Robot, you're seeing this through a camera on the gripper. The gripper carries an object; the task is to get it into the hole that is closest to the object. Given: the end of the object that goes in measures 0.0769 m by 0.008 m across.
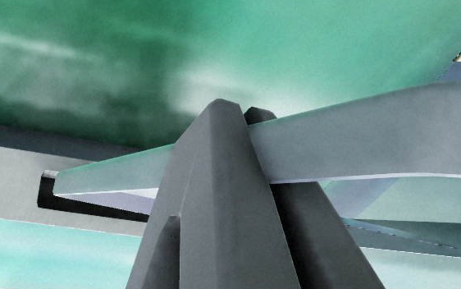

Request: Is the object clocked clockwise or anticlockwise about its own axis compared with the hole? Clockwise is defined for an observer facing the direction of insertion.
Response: clockwise

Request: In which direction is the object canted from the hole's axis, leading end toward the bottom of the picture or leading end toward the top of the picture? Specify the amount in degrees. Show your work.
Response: Leading end at (161,205)
50 mm back along its center line: (226,210)
If it were straight, that would be at (214,203)
The difference has a component of 7.2 px toward the bottom of the picture
At about 3.91 px/mm, that's 7.2 / 3.91 = 1.8 mm
Its rear end leans asin(1.8 / 50) = 2° that way, so its leading end points toward the top of the picture
Final answer: 2° up

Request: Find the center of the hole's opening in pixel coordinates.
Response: (158,205)

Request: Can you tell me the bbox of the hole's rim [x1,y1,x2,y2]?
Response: [35, 169, 268, 238]

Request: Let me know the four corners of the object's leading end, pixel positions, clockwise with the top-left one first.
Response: (64,174), (253,213), (249,234), (59,196)

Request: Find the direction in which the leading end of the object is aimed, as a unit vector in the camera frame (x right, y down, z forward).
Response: [-0.35, 0.14, 0.93]

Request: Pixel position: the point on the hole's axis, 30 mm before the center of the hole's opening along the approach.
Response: (185,204)

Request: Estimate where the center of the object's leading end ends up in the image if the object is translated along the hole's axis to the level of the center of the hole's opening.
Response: (158,205)
